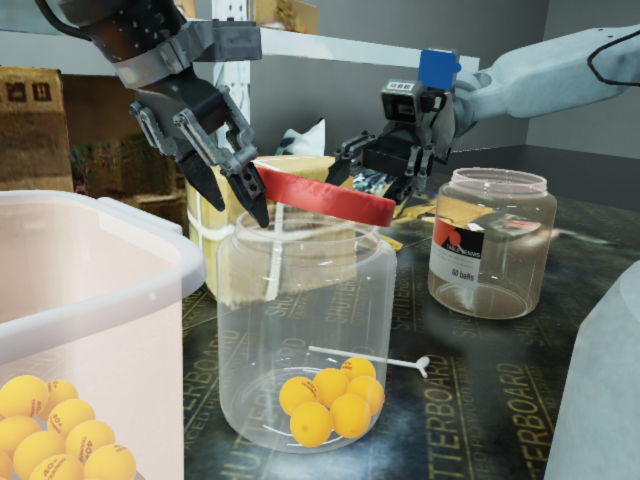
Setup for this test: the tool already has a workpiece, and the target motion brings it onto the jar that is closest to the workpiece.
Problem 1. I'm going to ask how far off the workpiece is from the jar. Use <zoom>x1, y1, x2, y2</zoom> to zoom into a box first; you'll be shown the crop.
<zoom>190, 80, 480, 370</zoom>
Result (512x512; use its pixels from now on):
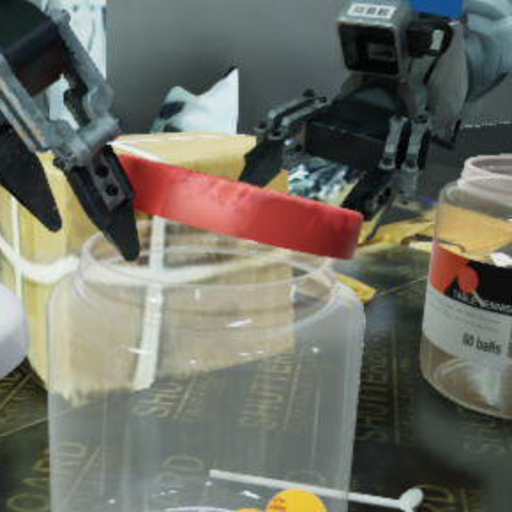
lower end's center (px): [230, 226]
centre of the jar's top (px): [208, 248]
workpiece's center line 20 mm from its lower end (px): [239, 188]
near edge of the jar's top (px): [205, 287]
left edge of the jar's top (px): [82, 243]
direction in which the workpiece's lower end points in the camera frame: [-0.24, 0.96, 0.12]
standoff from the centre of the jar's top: 21.1 mm
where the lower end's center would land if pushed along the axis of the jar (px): [228, 266]
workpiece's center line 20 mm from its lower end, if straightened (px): [231, 188]
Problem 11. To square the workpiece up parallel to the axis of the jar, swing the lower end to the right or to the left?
right
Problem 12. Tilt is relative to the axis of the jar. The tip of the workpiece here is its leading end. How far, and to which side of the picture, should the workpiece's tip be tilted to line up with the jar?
11.7° to the right
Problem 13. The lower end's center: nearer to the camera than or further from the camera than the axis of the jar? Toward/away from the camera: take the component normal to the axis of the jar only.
nearer
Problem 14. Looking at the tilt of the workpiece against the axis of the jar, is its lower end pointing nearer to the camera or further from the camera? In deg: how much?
nearer, 10.8 degrees
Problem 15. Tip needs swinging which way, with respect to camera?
Away from the camera.
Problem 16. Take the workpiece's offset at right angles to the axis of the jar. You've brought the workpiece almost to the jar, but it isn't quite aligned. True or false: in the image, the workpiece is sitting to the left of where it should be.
False
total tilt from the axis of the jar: 15.9 degrees
